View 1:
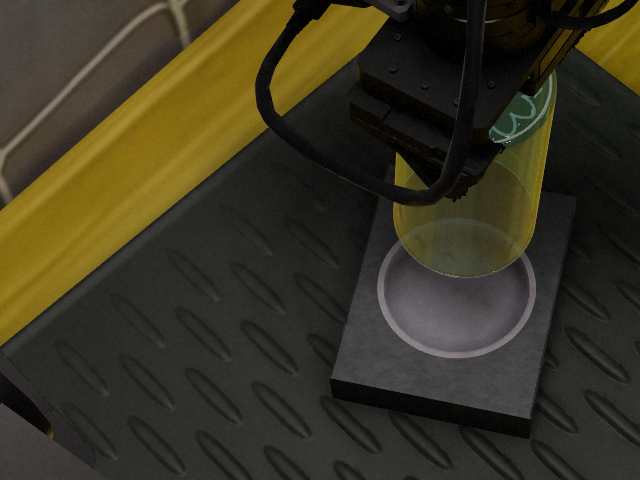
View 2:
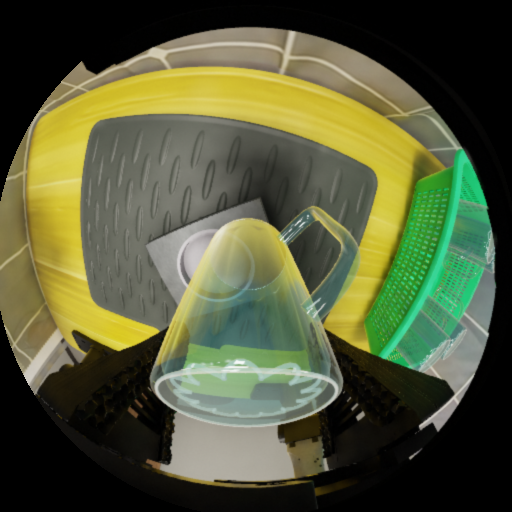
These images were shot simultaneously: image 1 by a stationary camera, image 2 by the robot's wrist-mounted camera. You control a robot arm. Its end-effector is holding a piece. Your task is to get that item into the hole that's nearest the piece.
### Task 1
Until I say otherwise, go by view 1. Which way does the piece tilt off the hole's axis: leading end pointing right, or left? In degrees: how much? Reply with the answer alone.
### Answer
Left, 3 degrees

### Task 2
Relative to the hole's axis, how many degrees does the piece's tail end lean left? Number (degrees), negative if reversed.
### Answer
-3

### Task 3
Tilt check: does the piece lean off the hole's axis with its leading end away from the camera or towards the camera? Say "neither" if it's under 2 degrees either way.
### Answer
Away

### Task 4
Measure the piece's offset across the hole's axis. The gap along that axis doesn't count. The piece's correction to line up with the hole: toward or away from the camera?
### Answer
Toward
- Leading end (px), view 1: x=464, y=214
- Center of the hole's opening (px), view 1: x=456, y=286
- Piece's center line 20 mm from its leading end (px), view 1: x=466, y=196
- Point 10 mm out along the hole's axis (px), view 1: x=456, y=277
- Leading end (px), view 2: x=248, y=257
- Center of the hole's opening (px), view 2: x=214, y=268
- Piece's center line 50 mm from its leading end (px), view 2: x=247, y=287
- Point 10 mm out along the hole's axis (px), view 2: x=213, y=272
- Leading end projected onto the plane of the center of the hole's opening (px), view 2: x=247, y=253
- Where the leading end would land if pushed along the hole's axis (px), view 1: x=464, y=224
